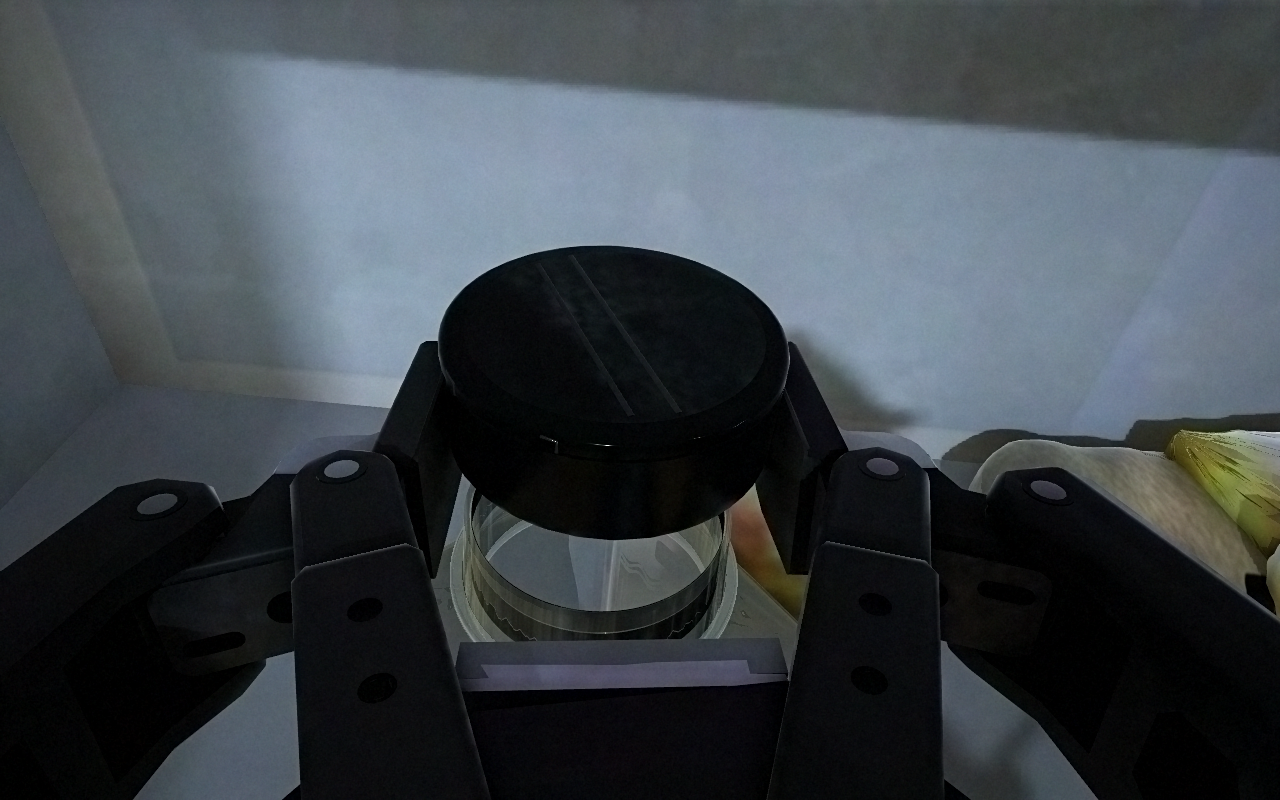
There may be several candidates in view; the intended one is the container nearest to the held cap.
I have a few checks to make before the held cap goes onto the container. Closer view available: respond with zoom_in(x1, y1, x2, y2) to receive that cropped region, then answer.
zoom_in(330, 300, 780, 750)
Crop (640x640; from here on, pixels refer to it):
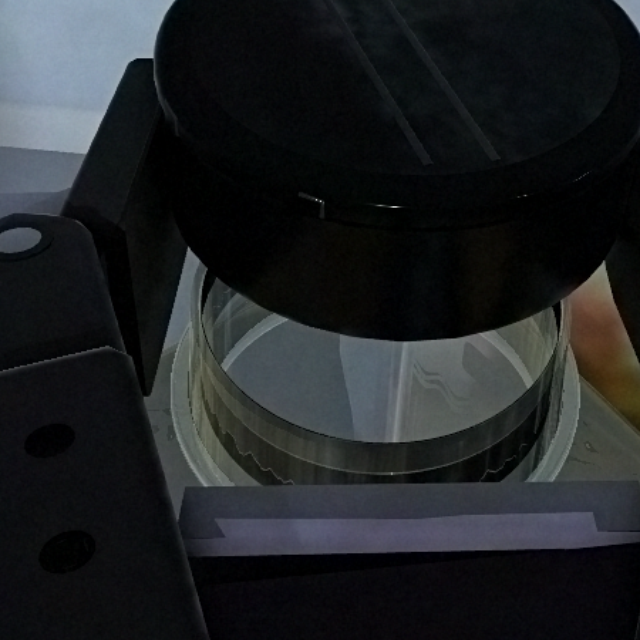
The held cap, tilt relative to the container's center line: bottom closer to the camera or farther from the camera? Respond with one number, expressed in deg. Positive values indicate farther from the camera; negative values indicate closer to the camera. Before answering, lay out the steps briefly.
Bottom at (399, 169)
10 mm back along its center line: (403, 104)
If it were straight, that would be at (403, 104)
The difference has a component of 0.0 px farther from the camera
At about 5.25 px/mm, that's 0.0 / 5.25 = 0.0 mm
Its upper end leans asin(0.0 / 10) = 0° that way
=> 0
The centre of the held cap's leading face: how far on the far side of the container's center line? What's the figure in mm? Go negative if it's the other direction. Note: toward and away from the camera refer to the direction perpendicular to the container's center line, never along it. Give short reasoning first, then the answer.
Bottom at (399, 169), container at (383, 291)
Gap along the axis ≈ 17.1 mm
Pushed straight on, it lands at (391, 268)
Its miss has a component of 23.4 px farther from the camera
Scale that way ≈ 5.65 px/mm
Offset = 23.4 / 5.65 = 4.1 mm
=> 4.1
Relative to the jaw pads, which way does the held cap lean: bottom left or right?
left
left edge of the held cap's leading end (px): (171, 154)
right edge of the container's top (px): (573, 303)
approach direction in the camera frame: [-0.08, 0.77, 0.63]
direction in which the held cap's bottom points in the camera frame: [-0.07, 0.77, 0.63]
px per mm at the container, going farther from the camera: 5.8
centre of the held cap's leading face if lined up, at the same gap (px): (390, 192)
